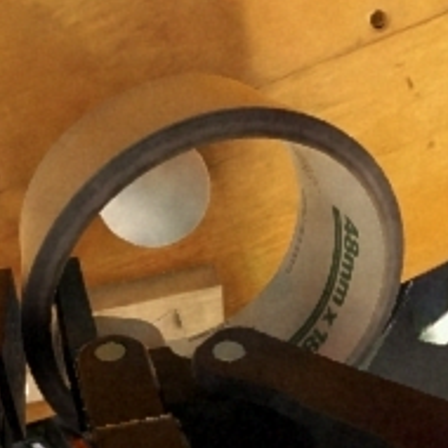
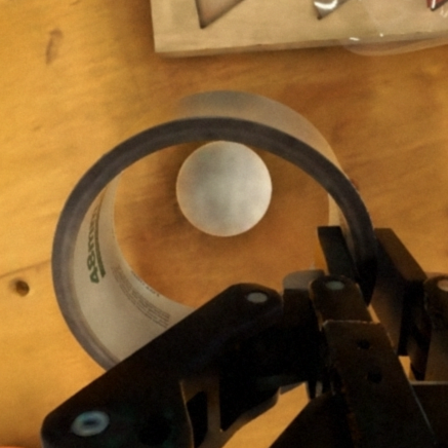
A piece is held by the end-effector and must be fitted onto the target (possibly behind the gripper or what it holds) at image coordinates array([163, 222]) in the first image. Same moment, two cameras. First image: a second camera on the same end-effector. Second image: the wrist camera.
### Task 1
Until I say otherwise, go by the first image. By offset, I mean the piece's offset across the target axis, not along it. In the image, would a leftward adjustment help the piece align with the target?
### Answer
Yes

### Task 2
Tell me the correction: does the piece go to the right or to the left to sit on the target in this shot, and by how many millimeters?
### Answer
To the left, 4 millimeters

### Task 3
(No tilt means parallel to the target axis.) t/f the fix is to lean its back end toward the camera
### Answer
false

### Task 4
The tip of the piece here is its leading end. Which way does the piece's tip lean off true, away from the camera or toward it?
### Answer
Away

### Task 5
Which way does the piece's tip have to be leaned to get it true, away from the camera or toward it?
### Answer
Toward

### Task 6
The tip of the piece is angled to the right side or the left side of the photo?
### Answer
It is angled to the left side.

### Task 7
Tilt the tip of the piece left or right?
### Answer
Right

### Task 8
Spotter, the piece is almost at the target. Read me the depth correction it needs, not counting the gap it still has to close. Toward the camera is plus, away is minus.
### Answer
-7 mm

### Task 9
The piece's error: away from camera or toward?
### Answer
Toward the camera.
